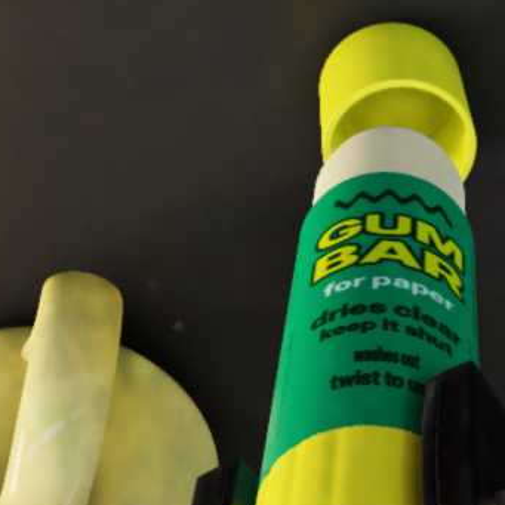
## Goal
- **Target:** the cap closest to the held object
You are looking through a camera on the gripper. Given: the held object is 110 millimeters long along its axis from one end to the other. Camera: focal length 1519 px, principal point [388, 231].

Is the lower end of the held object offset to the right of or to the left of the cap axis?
Left
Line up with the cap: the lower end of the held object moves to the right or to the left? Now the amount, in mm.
2.7 mm right
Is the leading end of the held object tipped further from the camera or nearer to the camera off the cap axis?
Further
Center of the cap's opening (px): [399, 149]
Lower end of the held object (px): [390, 186]
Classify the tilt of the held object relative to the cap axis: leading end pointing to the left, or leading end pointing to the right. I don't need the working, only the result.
Right
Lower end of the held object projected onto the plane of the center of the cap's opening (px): [381, 124]
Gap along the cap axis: 24.2 mm
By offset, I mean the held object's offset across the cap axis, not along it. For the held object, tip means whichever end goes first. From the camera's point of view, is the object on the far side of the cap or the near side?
The near side
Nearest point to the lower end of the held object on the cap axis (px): [409, 212]
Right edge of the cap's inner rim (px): [468, 139]
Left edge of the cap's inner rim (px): [330, 159]
